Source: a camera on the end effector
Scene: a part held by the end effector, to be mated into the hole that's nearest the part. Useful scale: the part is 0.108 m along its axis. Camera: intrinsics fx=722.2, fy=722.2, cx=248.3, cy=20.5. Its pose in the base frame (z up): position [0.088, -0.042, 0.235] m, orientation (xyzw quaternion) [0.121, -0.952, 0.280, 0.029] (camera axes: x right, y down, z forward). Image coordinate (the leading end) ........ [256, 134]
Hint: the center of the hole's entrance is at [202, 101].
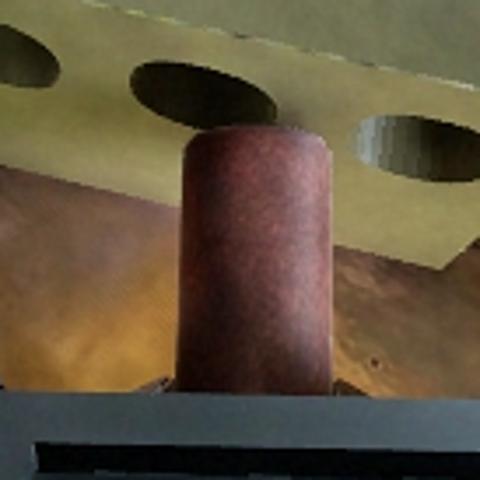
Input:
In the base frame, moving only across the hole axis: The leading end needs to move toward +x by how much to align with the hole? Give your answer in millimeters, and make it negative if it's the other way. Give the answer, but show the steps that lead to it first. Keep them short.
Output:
Move to the right ≈ -13.7 mm, along [-1.00, 0.00, -0.01]
Move further from the camera ≈ 1.8 mm, along [0.01, 0.00, -1.00]
x: -13.7 × -1.0 + 1.8 × 0.01 = 13.7 mm
Answer: 13.7
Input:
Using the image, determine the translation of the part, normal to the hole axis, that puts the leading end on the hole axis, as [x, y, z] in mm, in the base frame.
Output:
[13.7, 0.0, -1.7]
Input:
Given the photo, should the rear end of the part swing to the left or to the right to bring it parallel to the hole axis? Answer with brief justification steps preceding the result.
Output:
Leading end at [256, 134]
30 mm back along its center line: [254, 277]
If it were straight, that would be at [225, 269]
The difference has a component of 32.4 px to the right
At about 4.9 px/mm, that's 32.4 / 4.9 = 6.6 mm
Its rear end leans asin(6.6 / 30) = 13° that way, so its leading end points to the left
Answer: left
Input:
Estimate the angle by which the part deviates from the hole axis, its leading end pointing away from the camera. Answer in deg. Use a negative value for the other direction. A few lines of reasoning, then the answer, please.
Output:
If it were straight, the part would be seen about 66° from end-on
It's seen about 78° from end-on
Its rear end leans 78 - 66 = 12° further from the camera, so its leading end points nearer to the camera
Answer: -12
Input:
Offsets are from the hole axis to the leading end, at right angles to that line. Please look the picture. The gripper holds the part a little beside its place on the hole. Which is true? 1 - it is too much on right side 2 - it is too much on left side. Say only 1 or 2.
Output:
1
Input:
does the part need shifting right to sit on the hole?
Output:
no
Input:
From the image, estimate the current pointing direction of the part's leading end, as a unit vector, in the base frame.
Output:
[0.22, -0.96, 0.19]
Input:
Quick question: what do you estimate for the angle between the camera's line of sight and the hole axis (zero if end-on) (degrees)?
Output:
64°
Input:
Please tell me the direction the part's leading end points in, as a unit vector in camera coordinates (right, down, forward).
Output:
[0.02, -0.93, 0.36]
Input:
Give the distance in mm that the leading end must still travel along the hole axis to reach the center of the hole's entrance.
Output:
5.5 mm
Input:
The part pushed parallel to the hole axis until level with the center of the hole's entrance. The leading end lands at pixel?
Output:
[261, 112]
